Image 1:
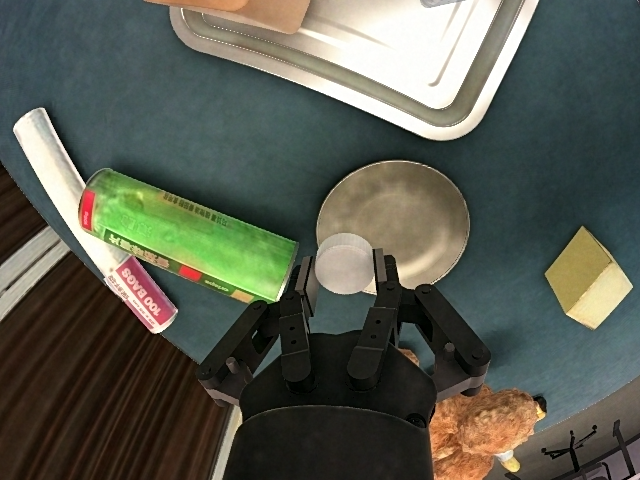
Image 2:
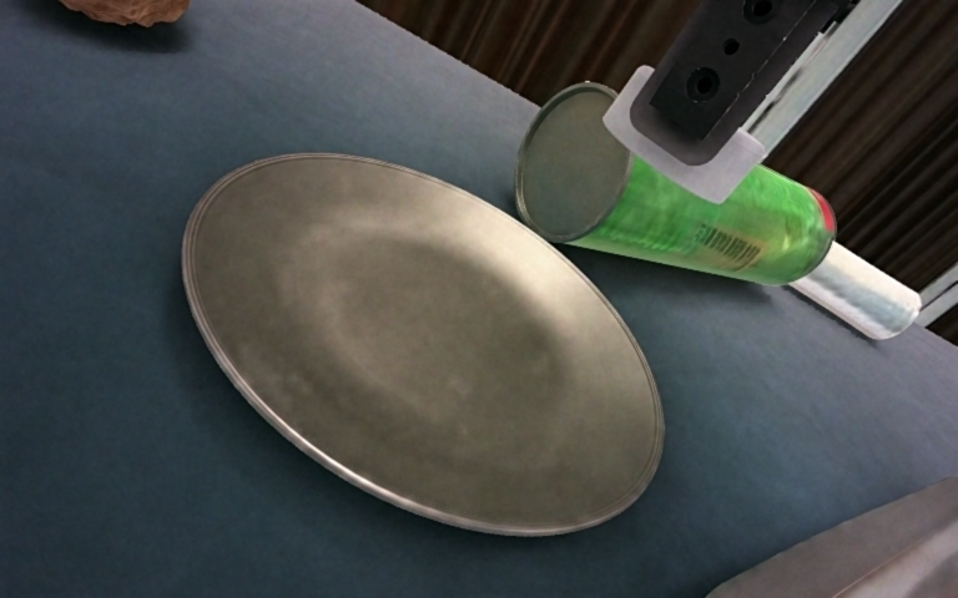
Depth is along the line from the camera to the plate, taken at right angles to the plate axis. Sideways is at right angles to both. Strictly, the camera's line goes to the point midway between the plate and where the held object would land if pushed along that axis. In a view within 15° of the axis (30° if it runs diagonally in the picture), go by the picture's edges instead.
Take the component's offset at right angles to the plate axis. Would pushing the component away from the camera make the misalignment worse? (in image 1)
No
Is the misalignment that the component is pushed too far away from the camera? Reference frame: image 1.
No
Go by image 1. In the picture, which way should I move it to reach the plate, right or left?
right
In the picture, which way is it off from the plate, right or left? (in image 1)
left
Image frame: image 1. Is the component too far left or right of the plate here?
left
